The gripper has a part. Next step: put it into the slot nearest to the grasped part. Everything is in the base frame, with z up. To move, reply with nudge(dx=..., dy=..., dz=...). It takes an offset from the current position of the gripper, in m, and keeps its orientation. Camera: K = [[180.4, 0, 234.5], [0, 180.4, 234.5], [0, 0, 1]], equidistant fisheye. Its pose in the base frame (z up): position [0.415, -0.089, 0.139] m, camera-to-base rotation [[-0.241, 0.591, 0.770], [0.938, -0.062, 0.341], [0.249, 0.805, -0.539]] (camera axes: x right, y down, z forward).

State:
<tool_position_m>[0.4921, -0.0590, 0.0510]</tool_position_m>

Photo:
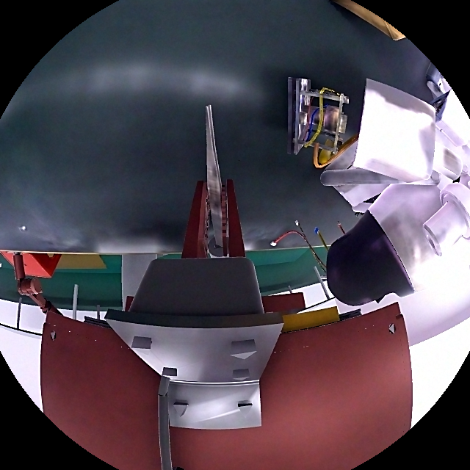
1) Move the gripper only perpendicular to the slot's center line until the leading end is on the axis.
nudge(dx=0.0002, dy=-0.0005, dz=-0.0002)
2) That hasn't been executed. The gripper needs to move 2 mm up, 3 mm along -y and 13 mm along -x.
nudge(dx=-0.0130, dy=-0.0030, dz=0.0020)
